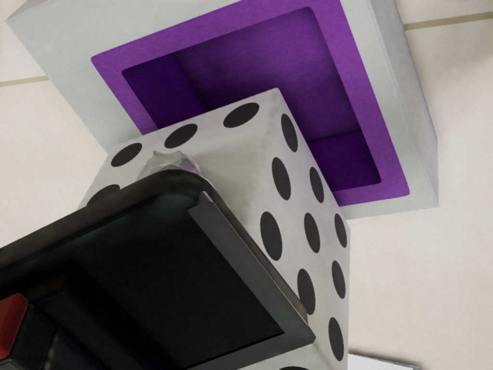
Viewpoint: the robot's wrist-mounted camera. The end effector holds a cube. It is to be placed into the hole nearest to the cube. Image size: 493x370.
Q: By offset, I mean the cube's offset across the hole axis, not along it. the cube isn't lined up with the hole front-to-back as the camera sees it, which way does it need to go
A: forward, toward the camera

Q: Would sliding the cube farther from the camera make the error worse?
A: Yes

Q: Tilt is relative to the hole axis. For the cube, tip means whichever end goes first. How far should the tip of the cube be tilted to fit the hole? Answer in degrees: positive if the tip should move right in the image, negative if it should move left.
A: +3°

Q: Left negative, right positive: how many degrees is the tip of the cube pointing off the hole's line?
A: -3°

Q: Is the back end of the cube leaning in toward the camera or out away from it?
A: toward

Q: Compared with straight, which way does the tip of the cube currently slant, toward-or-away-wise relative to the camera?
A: Away from the camera

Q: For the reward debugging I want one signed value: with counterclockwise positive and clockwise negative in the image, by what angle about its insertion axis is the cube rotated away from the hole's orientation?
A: 2°

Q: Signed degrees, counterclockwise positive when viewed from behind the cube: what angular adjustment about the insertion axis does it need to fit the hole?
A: -2

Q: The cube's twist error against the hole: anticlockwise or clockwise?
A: The twist error is anticlockwise.
